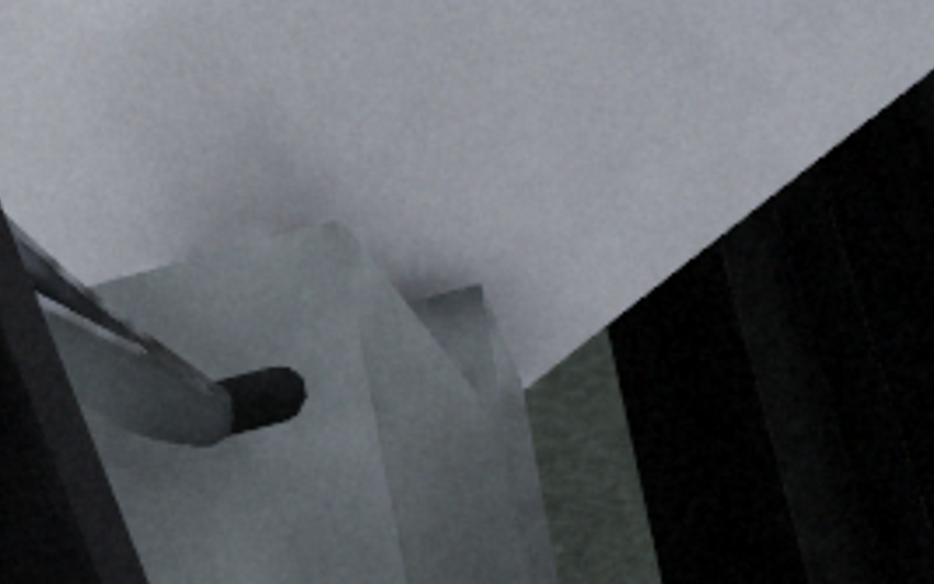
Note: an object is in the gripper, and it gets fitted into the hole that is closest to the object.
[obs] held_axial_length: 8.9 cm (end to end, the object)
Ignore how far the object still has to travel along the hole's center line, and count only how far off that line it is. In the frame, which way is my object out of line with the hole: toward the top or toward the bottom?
bottom
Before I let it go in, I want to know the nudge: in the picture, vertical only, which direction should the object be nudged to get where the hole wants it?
Up
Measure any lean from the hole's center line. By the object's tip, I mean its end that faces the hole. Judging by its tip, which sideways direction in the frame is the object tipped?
Right
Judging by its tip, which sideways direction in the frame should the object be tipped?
Left
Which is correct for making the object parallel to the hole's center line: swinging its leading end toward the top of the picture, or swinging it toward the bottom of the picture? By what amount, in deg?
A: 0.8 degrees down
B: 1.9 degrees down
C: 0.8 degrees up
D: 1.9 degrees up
B
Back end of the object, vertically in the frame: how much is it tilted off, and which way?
1.9°, down
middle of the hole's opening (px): [244, 403]
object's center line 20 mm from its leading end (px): [83, 349]
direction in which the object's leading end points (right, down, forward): [0.46, 0.37, 0.80]
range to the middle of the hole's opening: 16.4 cm
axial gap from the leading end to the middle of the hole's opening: 1.0 mm
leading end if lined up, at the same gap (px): [239, 398]
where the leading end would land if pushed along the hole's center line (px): [213, 438]
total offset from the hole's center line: 3.1 mm
